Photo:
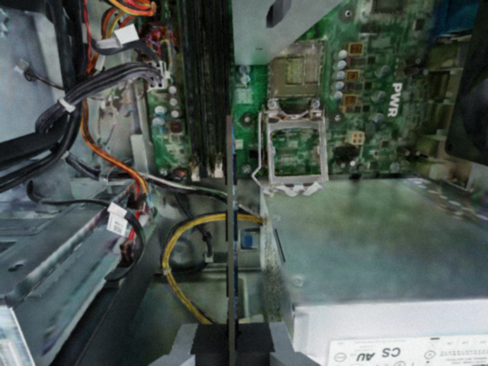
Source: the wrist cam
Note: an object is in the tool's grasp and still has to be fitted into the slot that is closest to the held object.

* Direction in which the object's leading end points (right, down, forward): [-0.01, -1.00, -0.02]
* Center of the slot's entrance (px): [276, 14]
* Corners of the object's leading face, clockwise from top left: [226, 115], [232, 115], [233, 136], [230, 136]

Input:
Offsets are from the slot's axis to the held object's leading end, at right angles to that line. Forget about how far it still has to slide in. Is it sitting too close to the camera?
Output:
Yes
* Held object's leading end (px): [230, 127]
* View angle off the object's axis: 79°
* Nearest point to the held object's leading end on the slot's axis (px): [273, 126]
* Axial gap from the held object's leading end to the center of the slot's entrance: 28.5 mm
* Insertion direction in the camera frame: [-0.01, -0.94, -0.33]
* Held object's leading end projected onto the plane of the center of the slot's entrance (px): [227, 13]

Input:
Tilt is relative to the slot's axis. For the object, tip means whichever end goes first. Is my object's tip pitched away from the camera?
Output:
Yes.

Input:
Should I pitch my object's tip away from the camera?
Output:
No.
